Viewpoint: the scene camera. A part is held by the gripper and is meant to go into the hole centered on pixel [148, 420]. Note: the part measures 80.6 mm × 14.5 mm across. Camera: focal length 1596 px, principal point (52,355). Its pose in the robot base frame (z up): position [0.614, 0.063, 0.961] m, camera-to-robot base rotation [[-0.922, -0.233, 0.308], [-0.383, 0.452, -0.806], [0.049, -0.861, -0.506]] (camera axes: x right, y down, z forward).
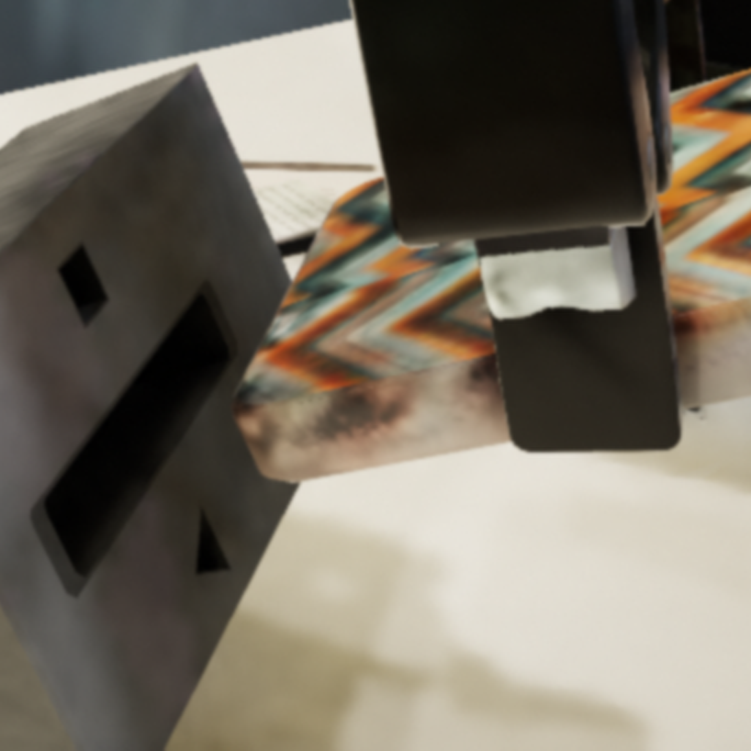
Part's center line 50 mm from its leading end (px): (588,254)

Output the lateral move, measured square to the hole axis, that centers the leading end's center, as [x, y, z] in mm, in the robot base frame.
[-3.2, 9.7, -5.5]

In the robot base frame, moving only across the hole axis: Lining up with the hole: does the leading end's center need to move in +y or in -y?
+y
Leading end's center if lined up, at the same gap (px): (299,383)
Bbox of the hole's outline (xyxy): [41, 290, 231, 583]

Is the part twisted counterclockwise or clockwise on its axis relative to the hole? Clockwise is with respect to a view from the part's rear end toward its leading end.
Counterclockwise

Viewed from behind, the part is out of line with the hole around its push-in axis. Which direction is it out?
Counterclockwise

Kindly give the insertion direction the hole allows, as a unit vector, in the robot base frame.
[0.86, 0.00, -0.51]
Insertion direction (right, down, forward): [-0.82, 0.23, 0.52]

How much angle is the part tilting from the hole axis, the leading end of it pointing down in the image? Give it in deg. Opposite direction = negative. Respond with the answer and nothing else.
-1
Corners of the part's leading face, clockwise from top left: (333,193), (362,258), (258,485), (220,409)

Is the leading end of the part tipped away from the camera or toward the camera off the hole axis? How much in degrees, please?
Away, 1°
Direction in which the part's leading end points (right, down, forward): [-0.82, 0.21, 0.53]
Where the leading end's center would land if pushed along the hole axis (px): (151,365)

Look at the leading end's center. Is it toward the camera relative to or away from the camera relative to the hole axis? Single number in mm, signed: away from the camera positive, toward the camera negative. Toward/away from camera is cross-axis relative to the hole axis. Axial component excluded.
6.6
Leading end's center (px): (299,325)
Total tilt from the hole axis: 1°
